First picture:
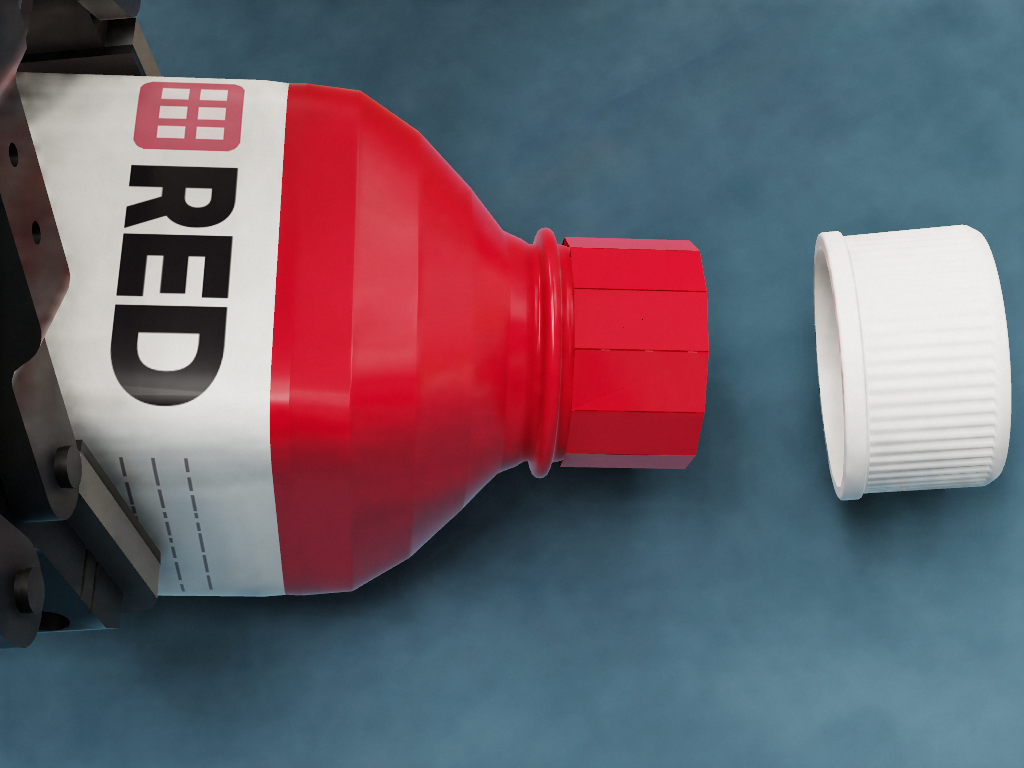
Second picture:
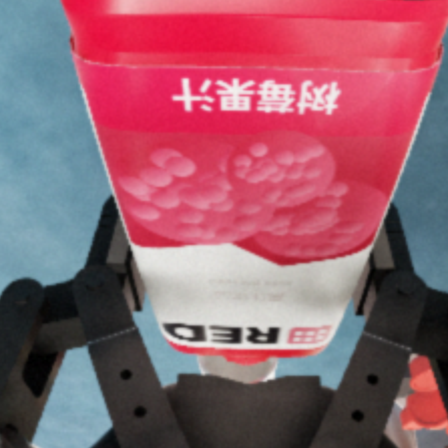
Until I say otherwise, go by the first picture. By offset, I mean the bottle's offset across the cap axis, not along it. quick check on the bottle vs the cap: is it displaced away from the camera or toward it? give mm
away from the camera, 2 mm
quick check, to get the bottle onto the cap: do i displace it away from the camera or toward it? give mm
toward the camera, 2 mm
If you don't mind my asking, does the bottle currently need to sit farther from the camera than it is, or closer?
closer
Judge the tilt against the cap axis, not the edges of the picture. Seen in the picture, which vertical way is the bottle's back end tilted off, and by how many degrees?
Up, 5.6°
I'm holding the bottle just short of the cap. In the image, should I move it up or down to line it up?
down
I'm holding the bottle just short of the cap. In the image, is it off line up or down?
up
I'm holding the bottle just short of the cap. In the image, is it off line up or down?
up
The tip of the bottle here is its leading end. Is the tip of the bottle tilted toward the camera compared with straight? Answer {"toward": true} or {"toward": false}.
{"toward": false}
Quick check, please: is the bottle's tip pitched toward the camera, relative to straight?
No
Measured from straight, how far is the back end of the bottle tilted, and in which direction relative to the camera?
9.5°, toward the camera
